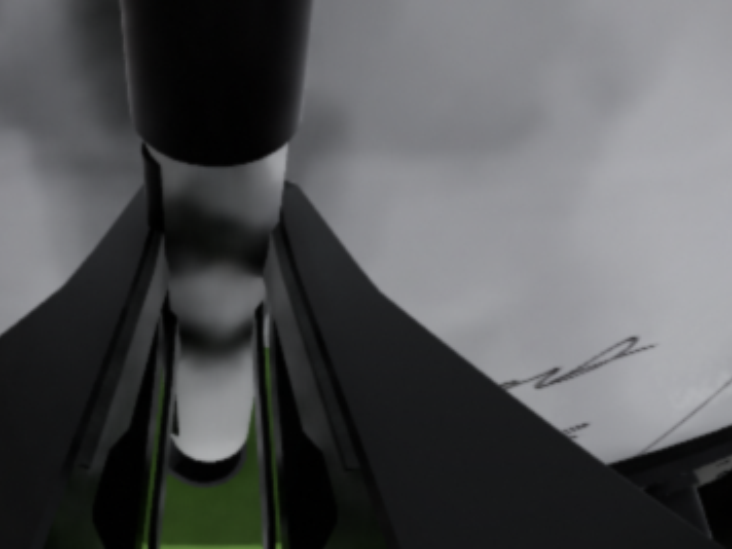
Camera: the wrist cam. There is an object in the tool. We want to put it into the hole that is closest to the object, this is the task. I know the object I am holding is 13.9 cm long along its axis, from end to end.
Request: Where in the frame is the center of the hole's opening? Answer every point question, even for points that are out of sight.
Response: [202, 450]

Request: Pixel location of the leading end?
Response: [209, 429]

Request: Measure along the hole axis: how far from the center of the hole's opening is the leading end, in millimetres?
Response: 14.0 mm

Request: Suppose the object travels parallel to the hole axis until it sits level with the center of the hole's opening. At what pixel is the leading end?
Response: [209, 450]

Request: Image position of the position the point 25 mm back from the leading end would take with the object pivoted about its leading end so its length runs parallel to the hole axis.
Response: [210, 384]

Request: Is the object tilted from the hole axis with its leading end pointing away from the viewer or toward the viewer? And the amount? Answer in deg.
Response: 0 degrees

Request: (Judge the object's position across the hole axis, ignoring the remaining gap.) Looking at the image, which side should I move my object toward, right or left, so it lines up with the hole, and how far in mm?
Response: Left, 1.5 mm

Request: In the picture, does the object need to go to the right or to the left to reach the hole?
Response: It needs to go to the left.
